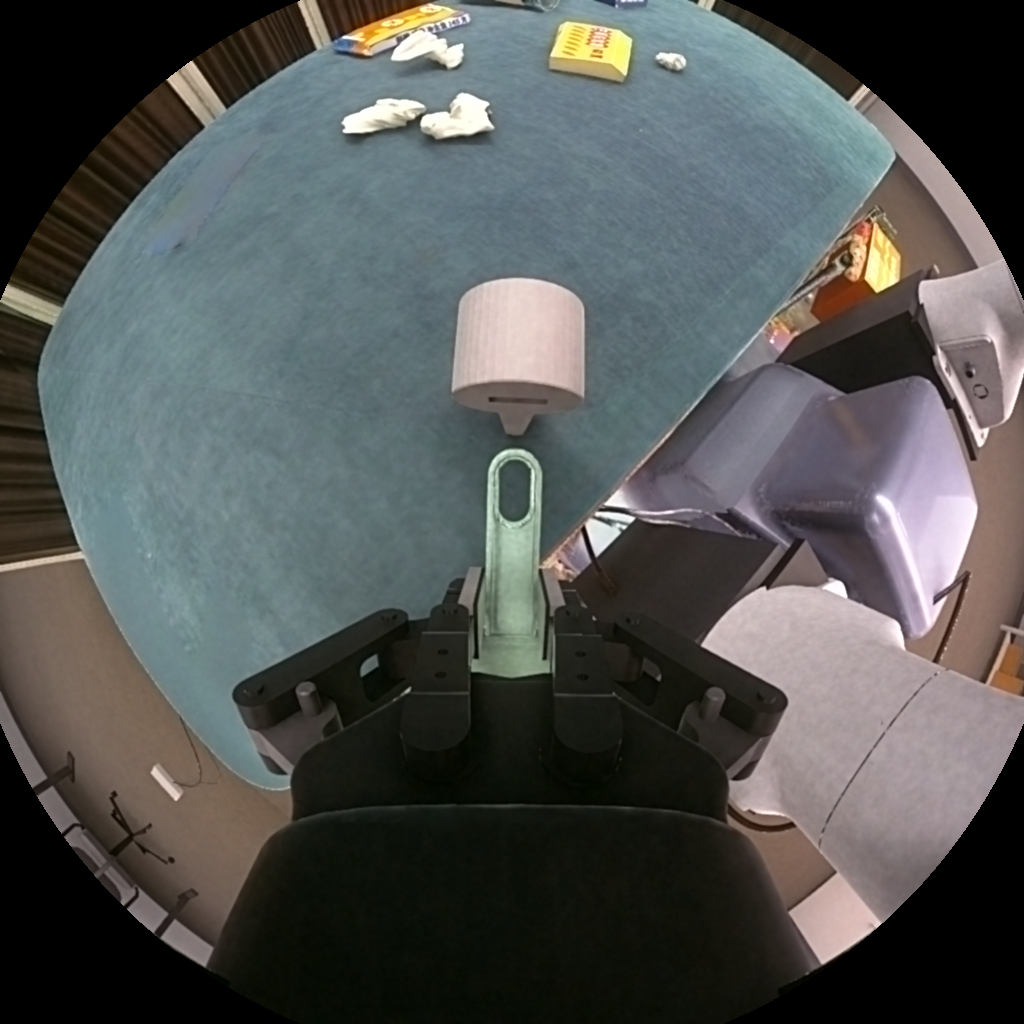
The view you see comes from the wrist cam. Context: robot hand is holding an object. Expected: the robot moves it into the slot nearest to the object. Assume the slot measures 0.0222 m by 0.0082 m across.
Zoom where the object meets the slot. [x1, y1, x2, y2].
[400, 300, 750, 650]
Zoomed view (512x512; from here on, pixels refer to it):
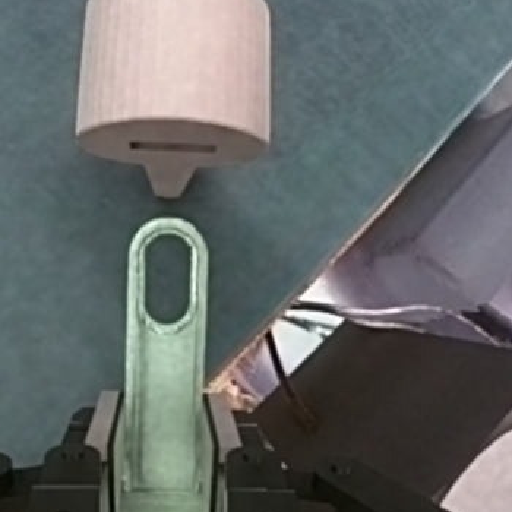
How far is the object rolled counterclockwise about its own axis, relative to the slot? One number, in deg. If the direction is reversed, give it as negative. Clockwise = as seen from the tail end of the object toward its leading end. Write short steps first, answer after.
Across its leading end, its midline runs from x=149, y=216 to x=189, y=218
Matched to the slot, that would run from x=149, y=216 to x=189, y=218
So it's rolled about 0°
Answer: 0
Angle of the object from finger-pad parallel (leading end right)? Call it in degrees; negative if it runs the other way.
1
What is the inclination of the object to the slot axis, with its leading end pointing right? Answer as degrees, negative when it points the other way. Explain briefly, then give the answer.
Leading end at x=169, y=217
50 mm back along its center line: x=163, y=399
If it were straight, that would be at x=161, y=408
The difference has a component of 2.0 px right
At about 3.7 px/mm, that's 2.0 / 3.7 = 0.5 mm
Its tail end leans asin(0.5 / 50) = 1° that way, so its leading end points left
Answer: -1
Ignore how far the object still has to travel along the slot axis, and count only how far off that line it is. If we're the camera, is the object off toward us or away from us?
away from us
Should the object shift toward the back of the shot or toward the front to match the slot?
Toward the front
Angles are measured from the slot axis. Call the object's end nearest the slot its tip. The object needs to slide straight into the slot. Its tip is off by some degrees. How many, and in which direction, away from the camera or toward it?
10 degrees, toward the camera.
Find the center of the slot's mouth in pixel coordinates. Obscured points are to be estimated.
x=172, y=147
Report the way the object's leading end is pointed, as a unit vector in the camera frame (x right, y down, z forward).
[0.03, -0.98, -0.22]
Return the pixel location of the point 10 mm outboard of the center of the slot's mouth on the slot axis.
x=170, y=185
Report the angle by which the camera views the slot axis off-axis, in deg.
76°
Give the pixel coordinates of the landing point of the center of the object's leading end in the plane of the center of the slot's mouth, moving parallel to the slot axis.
x=172, y=152
